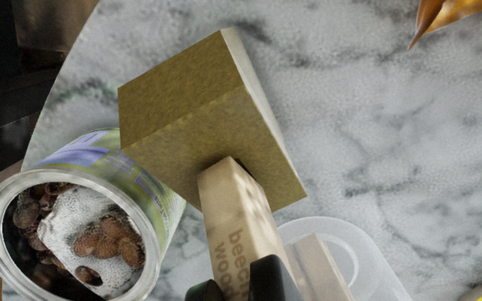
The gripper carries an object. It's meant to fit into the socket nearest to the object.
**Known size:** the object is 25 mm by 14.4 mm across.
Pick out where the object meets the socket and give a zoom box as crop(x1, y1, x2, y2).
crop(140, 100, 330, 290)
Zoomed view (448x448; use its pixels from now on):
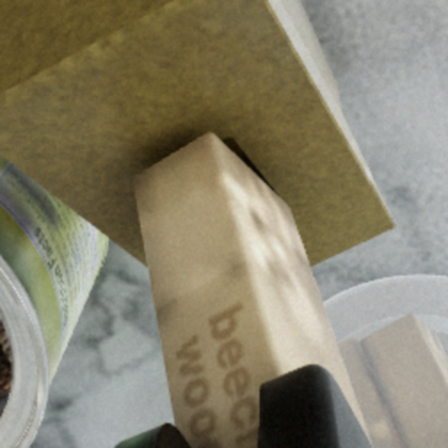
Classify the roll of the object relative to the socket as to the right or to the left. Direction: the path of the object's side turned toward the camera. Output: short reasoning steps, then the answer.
Across its leading end, its midline runs from (177, 213) to (253, 169)
Matched to the socket, that would run from (174, 211) to (255, 172)
So it's rolled about 6° to the left
Answer: Left
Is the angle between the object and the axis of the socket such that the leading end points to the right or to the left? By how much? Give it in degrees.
2° right
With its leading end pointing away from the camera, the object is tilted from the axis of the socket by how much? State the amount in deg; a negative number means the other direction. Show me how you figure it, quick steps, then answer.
If it were straight, the object would be seen about 56° from end-on
It's seen about 51° from end-on
Its back end leans 56 - 51 = 5° nearer to the camera, so its leading end points further from the camera
Answer: +5
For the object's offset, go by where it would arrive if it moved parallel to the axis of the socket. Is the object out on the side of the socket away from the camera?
No
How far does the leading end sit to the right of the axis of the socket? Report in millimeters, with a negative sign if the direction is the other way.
-0.1
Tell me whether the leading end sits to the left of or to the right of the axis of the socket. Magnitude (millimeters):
0.1 mm left
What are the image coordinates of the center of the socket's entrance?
(218, 200)
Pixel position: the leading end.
(214, 191)
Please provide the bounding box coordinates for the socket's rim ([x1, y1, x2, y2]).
[132, 135, 292, 253]
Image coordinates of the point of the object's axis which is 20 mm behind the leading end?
(243, 301)
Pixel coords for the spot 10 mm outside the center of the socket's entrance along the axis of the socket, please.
(234, 250)
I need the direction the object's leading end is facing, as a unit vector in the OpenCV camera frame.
[-0.22, -0.69, 0.69]
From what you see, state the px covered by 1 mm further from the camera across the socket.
3.4
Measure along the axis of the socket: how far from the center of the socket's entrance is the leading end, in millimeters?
3.0 mm
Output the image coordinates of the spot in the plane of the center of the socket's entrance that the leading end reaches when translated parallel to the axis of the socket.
(210, 176)
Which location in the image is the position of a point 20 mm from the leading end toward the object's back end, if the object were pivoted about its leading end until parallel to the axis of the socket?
(250, 305)
